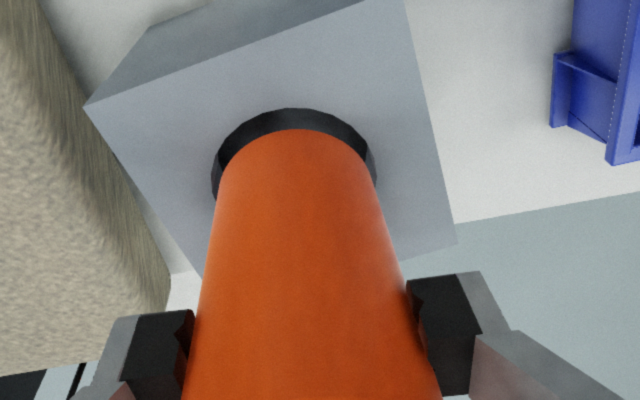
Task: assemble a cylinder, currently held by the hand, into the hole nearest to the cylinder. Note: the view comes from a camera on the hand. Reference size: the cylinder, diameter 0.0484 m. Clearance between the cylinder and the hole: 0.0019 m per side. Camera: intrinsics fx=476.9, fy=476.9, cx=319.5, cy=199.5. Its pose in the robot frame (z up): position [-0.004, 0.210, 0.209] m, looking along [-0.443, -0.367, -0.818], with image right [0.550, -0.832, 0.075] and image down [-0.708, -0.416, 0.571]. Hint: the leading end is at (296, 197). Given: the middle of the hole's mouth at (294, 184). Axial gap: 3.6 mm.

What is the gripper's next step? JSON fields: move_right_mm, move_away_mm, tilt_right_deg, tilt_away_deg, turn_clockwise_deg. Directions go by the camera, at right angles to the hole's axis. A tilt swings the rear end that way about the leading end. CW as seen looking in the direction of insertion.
{"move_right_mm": -0.3, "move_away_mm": -2.7, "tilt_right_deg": 0, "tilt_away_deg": 1, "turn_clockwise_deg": 0}
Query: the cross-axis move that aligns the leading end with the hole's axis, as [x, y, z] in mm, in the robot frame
[2.1, 1.8, 0.0]
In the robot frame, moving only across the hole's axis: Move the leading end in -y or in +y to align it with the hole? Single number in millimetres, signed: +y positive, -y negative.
2
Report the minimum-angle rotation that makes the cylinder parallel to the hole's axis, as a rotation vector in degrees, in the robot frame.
[0, -1, 0]
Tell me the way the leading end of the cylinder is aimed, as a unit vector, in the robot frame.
[-0.02, -0.01, -1.00]
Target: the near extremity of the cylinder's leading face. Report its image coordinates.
(292, 127)
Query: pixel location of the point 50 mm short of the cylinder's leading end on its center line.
(305, 318)
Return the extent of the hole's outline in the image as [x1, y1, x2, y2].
[211, 108, 376, 247]
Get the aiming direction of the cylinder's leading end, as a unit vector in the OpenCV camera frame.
[-0.08, -0.56, 0.83]
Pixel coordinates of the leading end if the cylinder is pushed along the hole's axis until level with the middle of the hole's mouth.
(296, 191)
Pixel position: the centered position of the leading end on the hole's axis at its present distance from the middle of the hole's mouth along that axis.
(295, 190)
